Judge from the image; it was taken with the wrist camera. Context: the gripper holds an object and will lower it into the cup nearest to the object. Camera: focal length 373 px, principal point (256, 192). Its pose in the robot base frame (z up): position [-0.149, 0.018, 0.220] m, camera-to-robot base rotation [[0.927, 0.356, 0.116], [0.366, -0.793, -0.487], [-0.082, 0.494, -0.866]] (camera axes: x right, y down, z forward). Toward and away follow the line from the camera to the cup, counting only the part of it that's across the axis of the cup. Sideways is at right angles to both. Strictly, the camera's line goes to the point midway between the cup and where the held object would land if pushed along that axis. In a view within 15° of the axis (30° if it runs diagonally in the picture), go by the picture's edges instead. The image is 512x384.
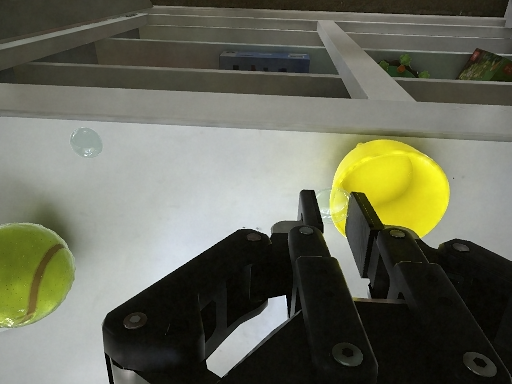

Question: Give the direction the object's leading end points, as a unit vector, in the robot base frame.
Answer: [-0.07, 0.10, -0.99]

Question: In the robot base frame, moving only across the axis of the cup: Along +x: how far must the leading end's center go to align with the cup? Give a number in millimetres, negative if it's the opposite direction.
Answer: 33.2

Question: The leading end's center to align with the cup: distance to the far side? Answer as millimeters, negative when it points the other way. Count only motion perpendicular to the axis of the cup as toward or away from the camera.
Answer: 21.3

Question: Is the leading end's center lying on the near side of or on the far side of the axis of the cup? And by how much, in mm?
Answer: Near side, 21.3 mm

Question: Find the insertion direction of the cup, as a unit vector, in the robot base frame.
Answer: [0.00, 0.00, -1.00]

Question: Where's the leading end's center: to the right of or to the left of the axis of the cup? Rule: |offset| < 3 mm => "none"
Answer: Left
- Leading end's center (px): (330, 201)
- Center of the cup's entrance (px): (388, 203)
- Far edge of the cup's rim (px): (399, 244)
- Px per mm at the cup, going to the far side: 1.7
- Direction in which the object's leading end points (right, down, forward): [0.05, -0.60, 0.80]
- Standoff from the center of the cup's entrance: 17.5 mm
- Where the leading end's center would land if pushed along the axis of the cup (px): (326, 183)
